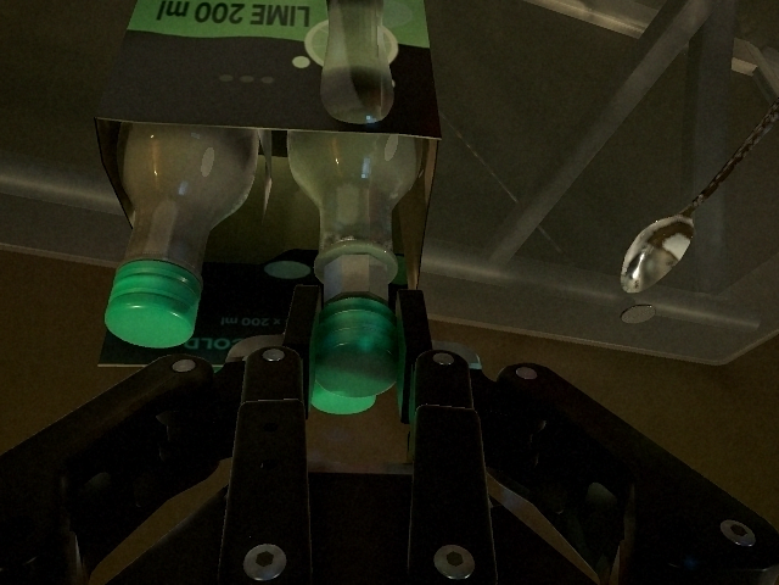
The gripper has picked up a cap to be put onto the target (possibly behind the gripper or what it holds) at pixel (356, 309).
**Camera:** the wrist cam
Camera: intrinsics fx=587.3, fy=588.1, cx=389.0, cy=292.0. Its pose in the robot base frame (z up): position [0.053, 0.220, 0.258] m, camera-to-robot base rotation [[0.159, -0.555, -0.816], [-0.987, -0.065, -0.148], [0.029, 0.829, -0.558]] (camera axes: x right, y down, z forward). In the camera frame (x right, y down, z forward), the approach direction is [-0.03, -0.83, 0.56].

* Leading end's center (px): (356, 328)
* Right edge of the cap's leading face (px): (399, 328)
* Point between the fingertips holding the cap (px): (357, 320)
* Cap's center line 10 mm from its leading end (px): (356, 354)
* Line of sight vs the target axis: 58°
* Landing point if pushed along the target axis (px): (356, 313)
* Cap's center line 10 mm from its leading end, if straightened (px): (356, 359)
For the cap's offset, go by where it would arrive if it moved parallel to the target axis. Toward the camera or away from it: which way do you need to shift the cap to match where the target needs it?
Toward
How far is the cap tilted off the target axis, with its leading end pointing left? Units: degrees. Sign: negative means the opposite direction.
0
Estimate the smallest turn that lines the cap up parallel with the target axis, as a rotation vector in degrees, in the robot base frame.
[2, -14, 0]
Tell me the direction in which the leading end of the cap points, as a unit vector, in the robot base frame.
[-0.24, -0.03, -0.97]
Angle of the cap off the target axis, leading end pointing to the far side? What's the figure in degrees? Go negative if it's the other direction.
14
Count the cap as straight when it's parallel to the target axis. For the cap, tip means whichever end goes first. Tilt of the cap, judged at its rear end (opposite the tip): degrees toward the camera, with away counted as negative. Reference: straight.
14°
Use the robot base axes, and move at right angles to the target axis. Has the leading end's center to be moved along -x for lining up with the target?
No
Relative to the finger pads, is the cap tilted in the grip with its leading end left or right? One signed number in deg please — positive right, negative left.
-1
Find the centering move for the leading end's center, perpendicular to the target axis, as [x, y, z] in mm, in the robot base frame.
[1.9, 0.2, 0.0]
